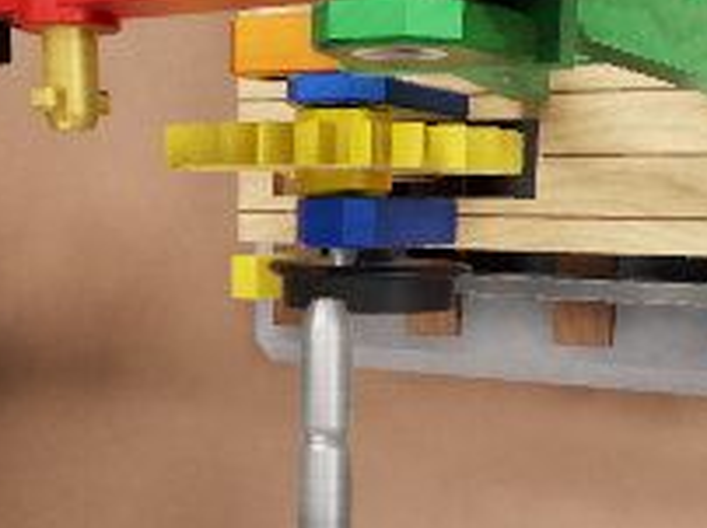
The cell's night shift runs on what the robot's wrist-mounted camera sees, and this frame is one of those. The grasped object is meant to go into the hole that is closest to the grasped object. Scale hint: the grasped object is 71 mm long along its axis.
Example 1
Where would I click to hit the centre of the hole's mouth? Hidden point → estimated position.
(399, 52)

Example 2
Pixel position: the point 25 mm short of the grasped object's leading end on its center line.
(325, 493)

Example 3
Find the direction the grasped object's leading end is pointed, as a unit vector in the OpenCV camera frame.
[0.01, -1.00, 0.02]

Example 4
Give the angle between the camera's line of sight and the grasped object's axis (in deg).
83°

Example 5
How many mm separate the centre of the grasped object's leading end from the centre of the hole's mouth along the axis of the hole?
31.1 mm

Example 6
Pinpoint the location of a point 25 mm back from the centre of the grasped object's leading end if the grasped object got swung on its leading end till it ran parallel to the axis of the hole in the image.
(325, 488)

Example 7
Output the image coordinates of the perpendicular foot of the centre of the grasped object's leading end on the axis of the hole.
(394, 301)

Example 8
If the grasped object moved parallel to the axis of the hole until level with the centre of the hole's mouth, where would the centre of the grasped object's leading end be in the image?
(329, 52)

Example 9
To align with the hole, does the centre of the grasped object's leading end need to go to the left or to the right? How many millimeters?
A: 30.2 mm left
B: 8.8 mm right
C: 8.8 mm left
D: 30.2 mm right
B

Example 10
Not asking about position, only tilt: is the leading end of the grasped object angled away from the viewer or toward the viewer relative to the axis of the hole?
Away

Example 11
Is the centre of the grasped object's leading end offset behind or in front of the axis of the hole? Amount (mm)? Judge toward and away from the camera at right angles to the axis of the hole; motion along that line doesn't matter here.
Can't tell exactly from this view: probably between 10.0 mm in front and 5.0 mm behind. I'd look again from closer, or from another side.
